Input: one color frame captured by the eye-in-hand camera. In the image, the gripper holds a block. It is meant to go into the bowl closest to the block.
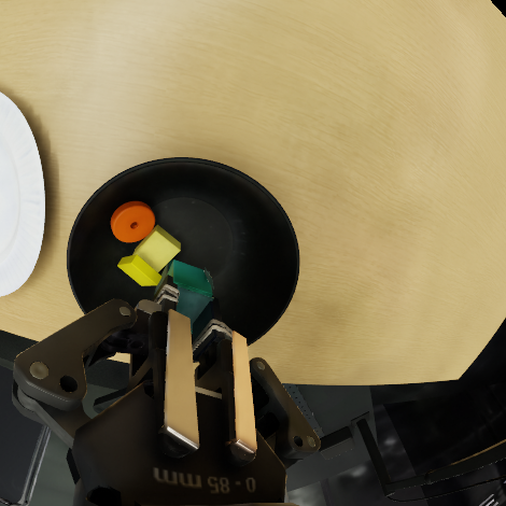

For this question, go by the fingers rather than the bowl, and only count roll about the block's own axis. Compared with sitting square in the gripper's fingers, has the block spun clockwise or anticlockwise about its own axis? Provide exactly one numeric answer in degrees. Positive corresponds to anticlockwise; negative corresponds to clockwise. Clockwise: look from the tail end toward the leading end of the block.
7
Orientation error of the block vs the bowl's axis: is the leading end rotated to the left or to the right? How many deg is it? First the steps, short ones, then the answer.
Leading end at (182, 284)
20 mm back along its center line: (183, 301)
If it were straight, that would be at (182, 301)
The difference has a component of 1.2 px to the right
At about 1.58 px/mm, that's 1.2 / 1.58 = 0.8 mm
Its tail end leans asin(0.8 / 20) = 2° that way, so its leading end points to the left
So: Left, 2 degrees
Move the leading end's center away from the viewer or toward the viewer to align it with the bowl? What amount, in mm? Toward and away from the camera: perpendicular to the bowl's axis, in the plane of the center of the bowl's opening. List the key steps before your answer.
Leading end at (182, 284), bowl at (182, 282)
Gap along the axis ≈ 3.0 mm
Pushed straight in, it lands at (182, 282)
Its miss has a component of 0.6 px toward the viewer
Scale that way ≈ 1.2 px/mm
Offset = 0.6 / 1.2 = 0.5 mm
So: Away, 0.5 mm
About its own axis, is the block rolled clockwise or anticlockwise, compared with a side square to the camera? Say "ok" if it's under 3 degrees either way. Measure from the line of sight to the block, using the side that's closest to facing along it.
Clockwise
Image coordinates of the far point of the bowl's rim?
(181, 361)
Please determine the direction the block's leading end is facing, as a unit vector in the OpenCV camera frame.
[-0.08, -0.50, 0.86]
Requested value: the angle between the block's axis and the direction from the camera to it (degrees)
32 degrees
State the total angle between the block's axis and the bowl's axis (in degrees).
2 degrees
